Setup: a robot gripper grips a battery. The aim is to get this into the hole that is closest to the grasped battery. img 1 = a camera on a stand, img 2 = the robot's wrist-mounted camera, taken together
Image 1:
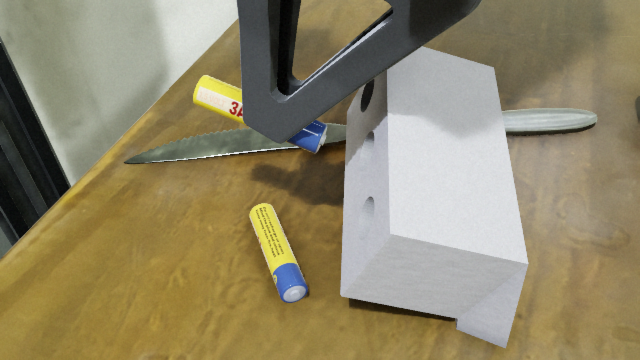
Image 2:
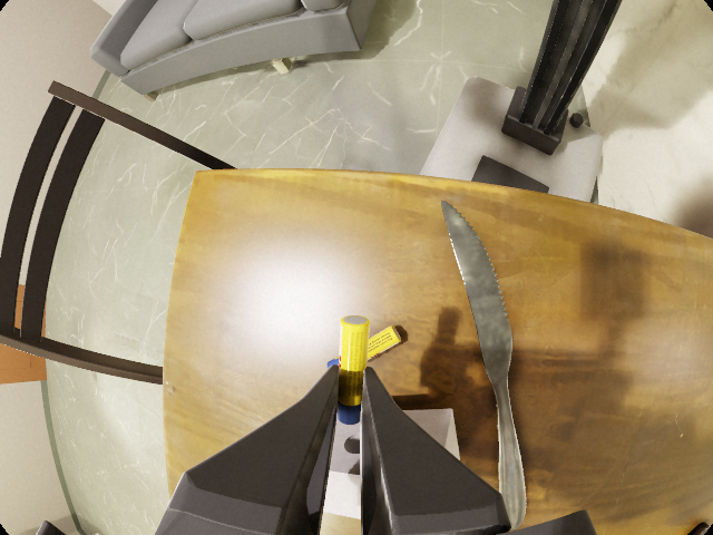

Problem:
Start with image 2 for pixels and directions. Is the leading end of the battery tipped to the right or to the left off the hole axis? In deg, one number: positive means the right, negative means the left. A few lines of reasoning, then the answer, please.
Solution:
Leading end at [349, 419]
30 mm back along its center line: [353, 356]
If it were straight, that would be at [325, 358]
The difference has a component of 26.5 px to the right
At about 2.77 px/mm, that's 26.5 / 2.77 = 9.6 mm
Its rear end leans asin(9.6 / 30) = 19° that way, so its leading end points to the left
Final answer: -19
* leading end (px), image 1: [324, 140]
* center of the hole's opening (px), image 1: [366, 151]
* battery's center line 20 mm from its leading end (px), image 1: [267, 117]
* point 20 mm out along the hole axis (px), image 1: [307, 136]
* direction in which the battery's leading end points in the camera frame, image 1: [0.92, 0.38, -0.08]
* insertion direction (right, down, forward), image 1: [0.95, 0.22, 0.21]
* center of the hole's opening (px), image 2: [359, 442]
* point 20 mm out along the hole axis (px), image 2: [345, 409]
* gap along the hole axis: 14.5 mm
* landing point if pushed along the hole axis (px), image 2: [359, 442]
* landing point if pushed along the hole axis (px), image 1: [366, 151]
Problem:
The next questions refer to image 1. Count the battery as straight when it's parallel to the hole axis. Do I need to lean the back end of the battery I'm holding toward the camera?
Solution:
Yes.
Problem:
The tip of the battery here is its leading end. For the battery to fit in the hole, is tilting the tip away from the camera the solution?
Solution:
Yes
